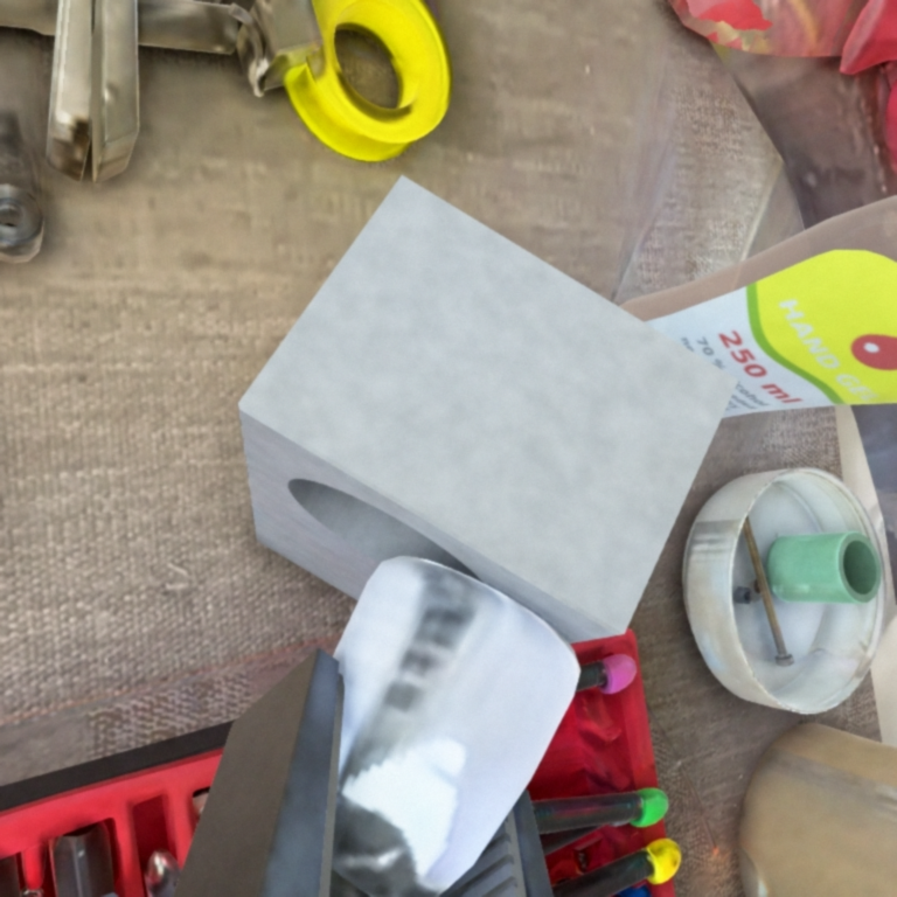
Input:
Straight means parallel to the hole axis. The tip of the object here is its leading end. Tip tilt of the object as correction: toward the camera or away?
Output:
As correction, the tip should be tilted 2° toward the camera.

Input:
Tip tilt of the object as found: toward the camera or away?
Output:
As found, the tip is tilted 2° away from the camera.

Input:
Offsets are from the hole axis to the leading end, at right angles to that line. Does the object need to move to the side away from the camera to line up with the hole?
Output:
No

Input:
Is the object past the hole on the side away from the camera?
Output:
Yes

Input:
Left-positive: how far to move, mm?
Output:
21.5 mm
